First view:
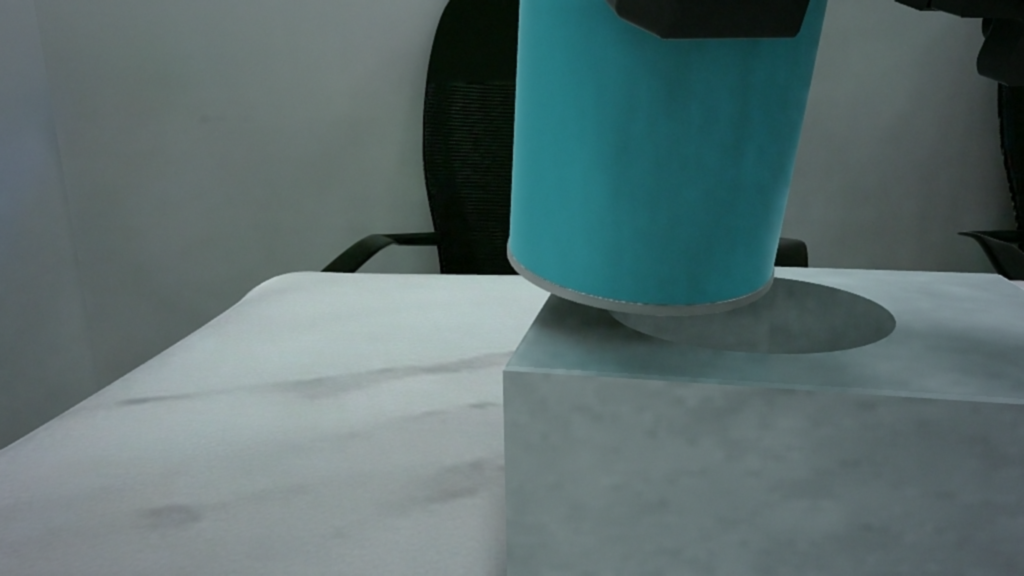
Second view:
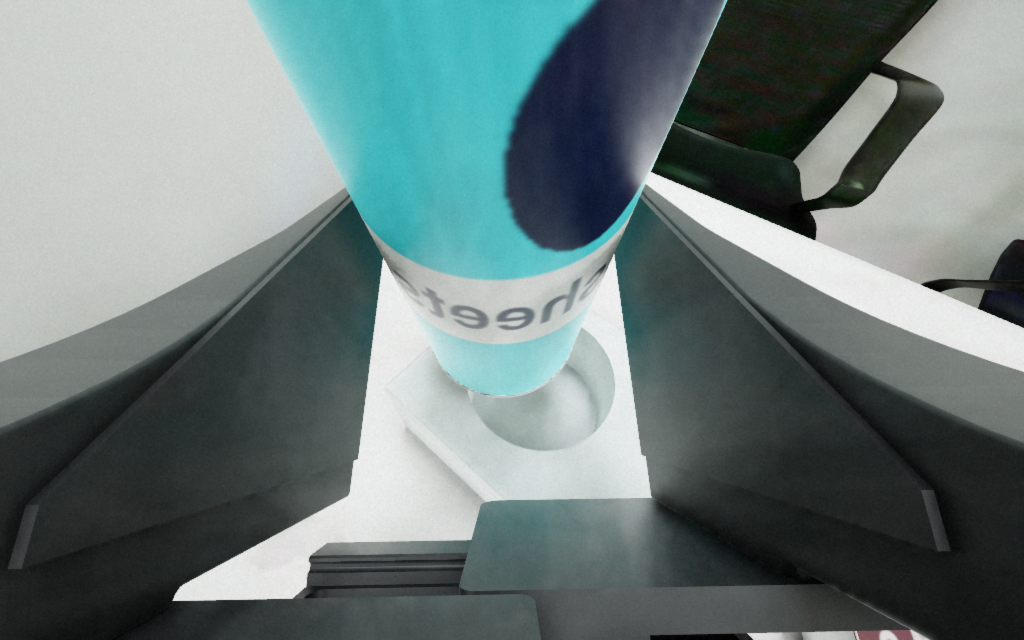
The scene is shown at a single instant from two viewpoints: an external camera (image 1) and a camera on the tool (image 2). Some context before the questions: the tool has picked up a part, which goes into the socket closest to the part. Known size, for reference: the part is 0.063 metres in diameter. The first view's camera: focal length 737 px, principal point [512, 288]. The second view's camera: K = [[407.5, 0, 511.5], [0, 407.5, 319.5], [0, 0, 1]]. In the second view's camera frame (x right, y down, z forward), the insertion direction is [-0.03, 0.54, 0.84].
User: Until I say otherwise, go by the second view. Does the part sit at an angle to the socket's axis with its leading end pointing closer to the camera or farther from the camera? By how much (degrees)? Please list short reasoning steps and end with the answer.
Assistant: If it were straight, the part would be seen about 32° from end-on
It's seen about 22° from end-on
Its upper end leans 32 - 22 = 10° closer to the camera, so its leading end points farther from the camera
=> Farther, 10°
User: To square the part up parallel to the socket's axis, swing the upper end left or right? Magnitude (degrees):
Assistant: 0°
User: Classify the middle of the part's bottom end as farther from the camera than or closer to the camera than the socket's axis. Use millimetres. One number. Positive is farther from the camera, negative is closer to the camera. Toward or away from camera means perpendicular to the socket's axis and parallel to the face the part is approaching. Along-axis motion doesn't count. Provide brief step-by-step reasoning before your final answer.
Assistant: The second view: leading end at [502, 325], socket at [540, 375]
The first view: leading end at [637, 258], socket at [743, 306]
Let g be the gap along the axis, d the offset away from the second view's camera, and s the offset to the right in the second view
s ≈ -18.9 mm
In the second view it looks 17.3 mm out along the axis: 0.43 g + 0.9 d + 0.11 s = 17.3
In the first view it looks 10.0 mm out along the axis: 0.96 g + 0.21 d + 0.18 s = 10.0
Solving: g = 10.3 mm, d = 16.6 mm
=> 16.6
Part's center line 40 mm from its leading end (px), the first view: [657, 89]
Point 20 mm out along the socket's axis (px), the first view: [749, 222]
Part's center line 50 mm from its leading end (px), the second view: [500, 267]
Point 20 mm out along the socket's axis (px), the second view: [545, 354]
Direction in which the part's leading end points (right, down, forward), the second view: [-0.01, 0.39, 0.92]
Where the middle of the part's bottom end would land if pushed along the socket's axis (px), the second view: [502, 337]
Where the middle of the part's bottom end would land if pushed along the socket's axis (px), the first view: [635, 298]
